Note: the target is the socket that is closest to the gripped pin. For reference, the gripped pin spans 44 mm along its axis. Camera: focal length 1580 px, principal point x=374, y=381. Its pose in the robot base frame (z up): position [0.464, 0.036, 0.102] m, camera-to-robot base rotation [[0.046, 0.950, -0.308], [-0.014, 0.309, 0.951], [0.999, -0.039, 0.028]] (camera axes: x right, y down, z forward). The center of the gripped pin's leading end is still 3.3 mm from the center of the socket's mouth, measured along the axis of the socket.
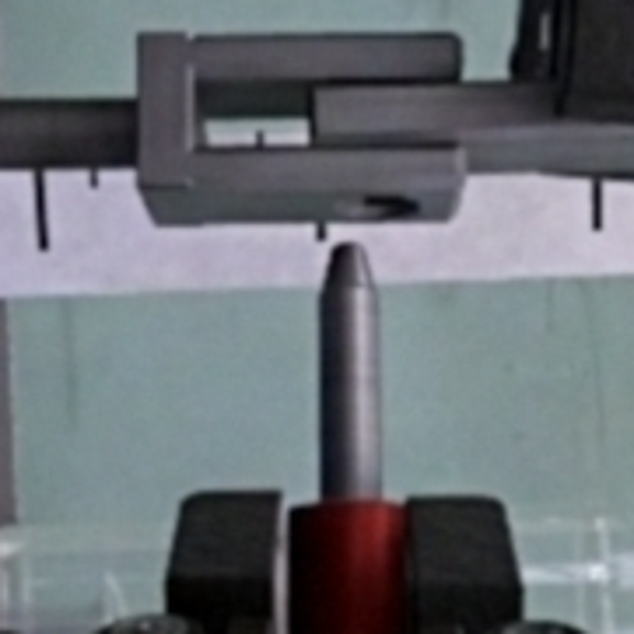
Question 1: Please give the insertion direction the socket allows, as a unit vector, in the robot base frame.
[-0.99, -0.14, 0.03]

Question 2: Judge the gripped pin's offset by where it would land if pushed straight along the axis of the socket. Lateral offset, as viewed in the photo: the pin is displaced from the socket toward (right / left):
Left

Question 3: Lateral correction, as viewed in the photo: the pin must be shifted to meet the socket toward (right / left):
Right

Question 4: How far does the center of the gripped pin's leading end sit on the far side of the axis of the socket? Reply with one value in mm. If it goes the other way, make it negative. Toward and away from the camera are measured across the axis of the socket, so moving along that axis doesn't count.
-0.1

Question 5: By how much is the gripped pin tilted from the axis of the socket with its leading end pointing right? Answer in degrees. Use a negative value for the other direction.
0

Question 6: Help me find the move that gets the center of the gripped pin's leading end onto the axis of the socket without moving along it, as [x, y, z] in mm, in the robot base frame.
[0.1, 0.1, 2.5]

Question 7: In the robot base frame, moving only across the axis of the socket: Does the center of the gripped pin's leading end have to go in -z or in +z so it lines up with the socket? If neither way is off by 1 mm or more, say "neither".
+z

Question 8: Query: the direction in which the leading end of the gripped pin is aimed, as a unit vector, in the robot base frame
[-1.00, -0.07, 0.03]

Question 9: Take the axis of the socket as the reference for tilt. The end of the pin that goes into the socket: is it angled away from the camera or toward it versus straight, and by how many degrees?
Away from the camera, 4°

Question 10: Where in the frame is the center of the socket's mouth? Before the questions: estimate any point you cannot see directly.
x=377, y=206

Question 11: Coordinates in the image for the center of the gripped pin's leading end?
x=347, y=245

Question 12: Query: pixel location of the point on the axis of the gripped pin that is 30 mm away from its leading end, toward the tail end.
x=352, y=616

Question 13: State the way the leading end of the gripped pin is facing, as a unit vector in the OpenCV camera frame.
[-0.02, -0.97, 0.24]

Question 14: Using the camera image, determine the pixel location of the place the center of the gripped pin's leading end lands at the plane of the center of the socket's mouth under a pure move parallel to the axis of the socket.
x=347, y=206

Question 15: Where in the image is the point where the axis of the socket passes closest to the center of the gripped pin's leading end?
x=378, y=245

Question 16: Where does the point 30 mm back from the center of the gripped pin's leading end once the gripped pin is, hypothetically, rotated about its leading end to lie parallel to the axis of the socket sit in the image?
x=351, y=617
